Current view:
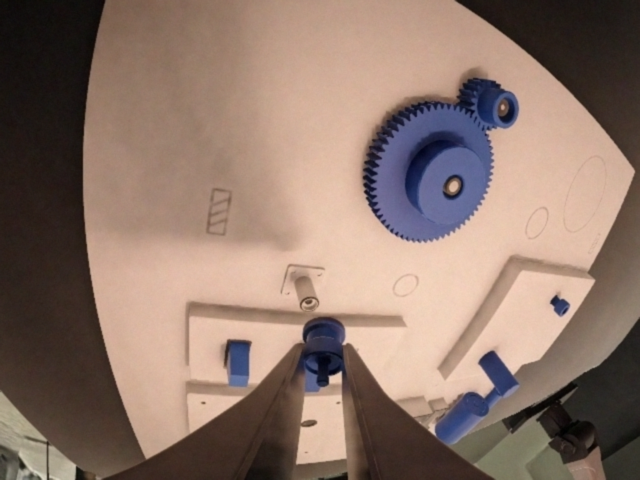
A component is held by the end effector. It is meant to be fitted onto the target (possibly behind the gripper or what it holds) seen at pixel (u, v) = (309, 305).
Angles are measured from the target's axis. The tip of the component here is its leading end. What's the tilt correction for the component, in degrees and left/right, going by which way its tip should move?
14.2° left
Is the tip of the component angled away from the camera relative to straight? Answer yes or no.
yes
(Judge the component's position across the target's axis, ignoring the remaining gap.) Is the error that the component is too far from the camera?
No
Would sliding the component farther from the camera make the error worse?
No
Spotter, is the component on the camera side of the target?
Yes
